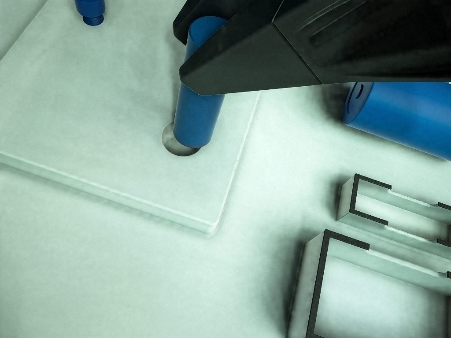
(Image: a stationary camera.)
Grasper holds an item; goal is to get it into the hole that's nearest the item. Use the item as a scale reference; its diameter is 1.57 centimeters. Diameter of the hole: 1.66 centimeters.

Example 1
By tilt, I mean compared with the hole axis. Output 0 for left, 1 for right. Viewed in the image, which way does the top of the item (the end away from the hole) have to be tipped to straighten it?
0

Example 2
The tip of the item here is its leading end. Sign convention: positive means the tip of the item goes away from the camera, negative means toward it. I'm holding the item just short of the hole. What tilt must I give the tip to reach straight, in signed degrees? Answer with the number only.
5

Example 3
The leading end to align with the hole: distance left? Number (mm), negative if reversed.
3.6

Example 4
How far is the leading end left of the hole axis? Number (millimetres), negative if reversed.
-3.6

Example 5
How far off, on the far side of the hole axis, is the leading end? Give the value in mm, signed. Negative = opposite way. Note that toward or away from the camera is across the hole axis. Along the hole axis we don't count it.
0.6
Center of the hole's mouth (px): (182, 137)
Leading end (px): (192, 132)
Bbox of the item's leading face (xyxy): [172, 116, 212, 148]
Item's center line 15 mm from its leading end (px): (198, 108)
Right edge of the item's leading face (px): (212, 135)
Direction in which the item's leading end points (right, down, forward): [-0.21, 0.50, 0.84]
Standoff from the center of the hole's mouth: 4.4 mm
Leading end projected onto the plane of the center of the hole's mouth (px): (191, 137)
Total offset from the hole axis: 3.6 mm
